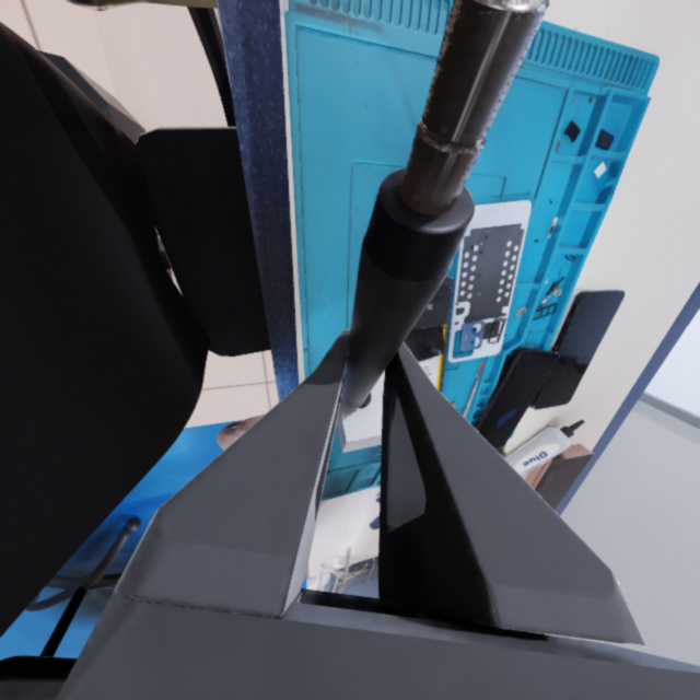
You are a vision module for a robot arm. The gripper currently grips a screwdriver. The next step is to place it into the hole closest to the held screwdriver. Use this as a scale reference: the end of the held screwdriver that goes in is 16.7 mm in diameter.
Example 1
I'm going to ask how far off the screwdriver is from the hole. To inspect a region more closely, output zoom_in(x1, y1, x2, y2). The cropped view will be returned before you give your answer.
zoom_in(300, 350, 410, 460)
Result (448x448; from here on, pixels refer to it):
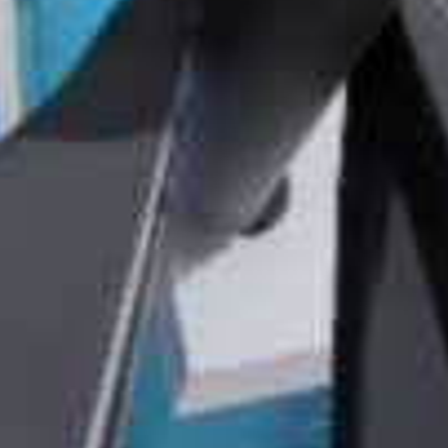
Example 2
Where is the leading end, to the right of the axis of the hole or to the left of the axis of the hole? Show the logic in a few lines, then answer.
Leading end at [218, 188], hole at [241, 187]
Gap along the axis ≈ 2.8 mm
Pushed straight in, it lands at [216, 193]
Its miss has a component of 21.8 px to the left
Scale that way ≈ 5.73 px/mm
Offset = 21.8 / 5.73 = 3.8 mm
So: Left
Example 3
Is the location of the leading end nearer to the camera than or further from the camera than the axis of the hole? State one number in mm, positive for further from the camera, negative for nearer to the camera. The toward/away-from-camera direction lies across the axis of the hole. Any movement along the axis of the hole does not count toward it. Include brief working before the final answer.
Leading end at [218, 188], hole at [241, 187]
Gap along the axis ≈ 2.8 mm
Pushed straight in, it lands at [216, 193]
Its miss has a component of 12.9 px nearer to the camera
Scale that way ≈ 5.44 px/mm
Offset = 12.9 / 5.44 = 2.4 mm
So: -2.4
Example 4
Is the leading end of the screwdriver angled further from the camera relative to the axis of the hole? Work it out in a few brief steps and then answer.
If it were straight, the screwdriver would be seen about 20° from end-on
It's seen about 13° from end-on
Its rear end leans 20 - 13 = 7° nearer to the camera, so its leading end points further from the camera
So: Yes
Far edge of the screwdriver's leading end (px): [232, 143]
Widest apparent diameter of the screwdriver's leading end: 97 px
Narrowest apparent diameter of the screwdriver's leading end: 94 px
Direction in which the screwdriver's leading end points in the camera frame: [-0.06, 0.38, 0.92]
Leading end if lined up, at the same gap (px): [243, 182]
